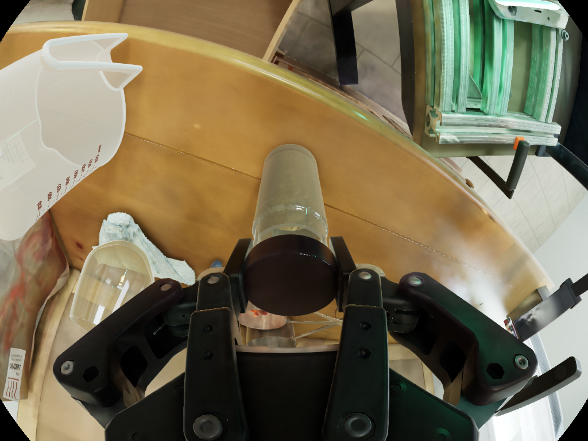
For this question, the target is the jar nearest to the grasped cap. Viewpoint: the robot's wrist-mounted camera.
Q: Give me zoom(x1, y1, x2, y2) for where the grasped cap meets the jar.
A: zoom(230, 210, 360, 340)
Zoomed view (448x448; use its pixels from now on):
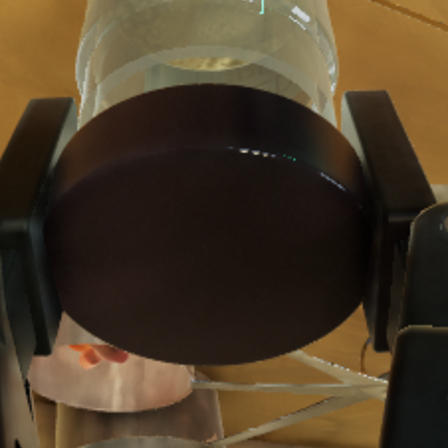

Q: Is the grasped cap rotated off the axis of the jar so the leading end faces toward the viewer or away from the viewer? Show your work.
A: If it were straight, the grasped cap would be seen about 54° from end-on
It's seen about 46° from end-on
Its rear end leans 54 - 46 = 8° toward the viewer, so its leading end points away from the viewer
Answer: Away

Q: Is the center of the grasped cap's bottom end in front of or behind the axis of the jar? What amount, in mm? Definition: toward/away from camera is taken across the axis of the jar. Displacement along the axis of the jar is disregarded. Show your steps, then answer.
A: Leading end at (209, 209), jar at (207, 140)
Gap along the axis ≈ 12.5 mm
Pushed straight on, it lands at (208, 140)
Its miss has a component of 0.1 px toward the viewer
Scale that way ≈ 4.37 px/mm
Offset = 0.1 / 4.37 = 0.0 mm
Answer: 0.0 mm

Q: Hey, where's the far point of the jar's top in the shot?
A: (208, 215)

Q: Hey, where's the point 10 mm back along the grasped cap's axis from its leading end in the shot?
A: (208, 263)

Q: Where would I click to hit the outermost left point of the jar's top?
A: (77, 140)

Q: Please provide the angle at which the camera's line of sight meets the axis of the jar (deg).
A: 50

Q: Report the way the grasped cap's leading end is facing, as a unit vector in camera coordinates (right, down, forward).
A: [-0.01, -0.55, 0.83]

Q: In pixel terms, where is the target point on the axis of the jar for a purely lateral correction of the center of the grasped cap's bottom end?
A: (207, 209)
